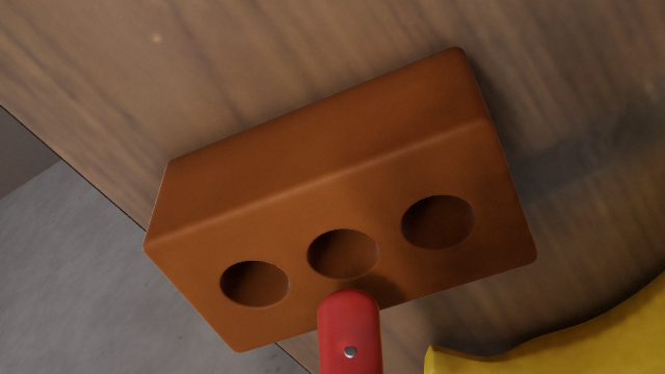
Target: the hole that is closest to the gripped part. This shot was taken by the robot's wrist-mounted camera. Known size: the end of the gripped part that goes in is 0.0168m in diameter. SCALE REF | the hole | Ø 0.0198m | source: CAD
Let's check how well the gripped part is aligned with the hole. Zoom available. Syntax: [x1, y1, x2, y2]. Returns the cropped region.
[250, 140, 440, 330]
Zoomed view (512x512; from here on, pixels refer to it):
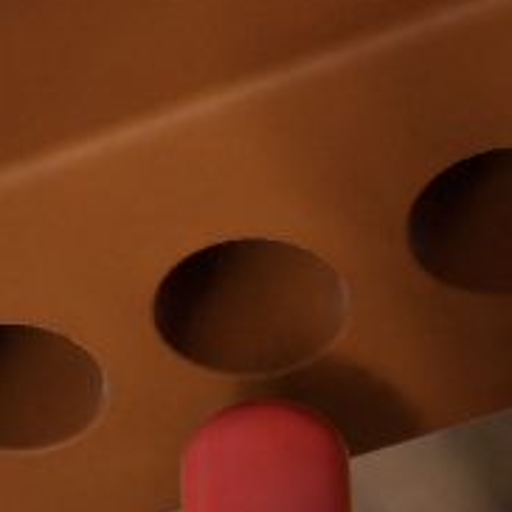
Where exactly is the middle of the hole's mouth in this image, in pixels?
[251, 310]
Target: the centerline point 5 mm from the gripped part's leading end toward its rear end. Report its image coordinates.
[264, 458]
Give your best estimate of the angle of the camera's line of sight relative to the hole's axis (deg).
45°
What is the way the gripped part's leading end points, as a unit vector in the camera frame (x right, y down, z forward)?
[-0.04, -0.85, 0.53]
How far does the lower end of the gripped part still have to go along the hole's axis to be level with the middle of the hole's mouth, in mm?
10 mm
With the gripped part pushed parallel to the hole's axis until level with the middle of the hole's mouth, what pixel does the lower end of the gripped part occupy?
[256, 341]
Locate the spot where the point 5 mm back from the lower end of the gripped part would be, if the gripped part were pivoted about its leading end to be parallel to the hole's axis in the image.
[264, 449]
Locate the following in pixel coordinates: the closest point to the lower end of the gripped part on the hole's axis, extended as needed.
[256, 379]
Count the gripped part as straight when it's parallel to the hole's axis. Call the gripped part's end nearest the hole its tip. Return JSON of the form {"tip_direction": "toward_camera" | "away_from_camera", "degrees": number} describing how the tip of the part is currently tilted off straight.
{"tip_direction": "toward_camera", "degrees": 19}
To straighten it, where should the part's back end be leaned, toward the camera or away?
It should be leaned toward the camera.
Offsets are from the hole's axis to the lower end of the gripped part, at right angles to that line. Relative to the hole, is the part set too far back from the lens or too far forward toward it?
Too far back from the lens, 5 mm.
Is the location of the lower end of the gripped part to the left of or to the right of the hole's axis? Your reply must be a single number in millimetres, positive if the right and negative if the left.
0
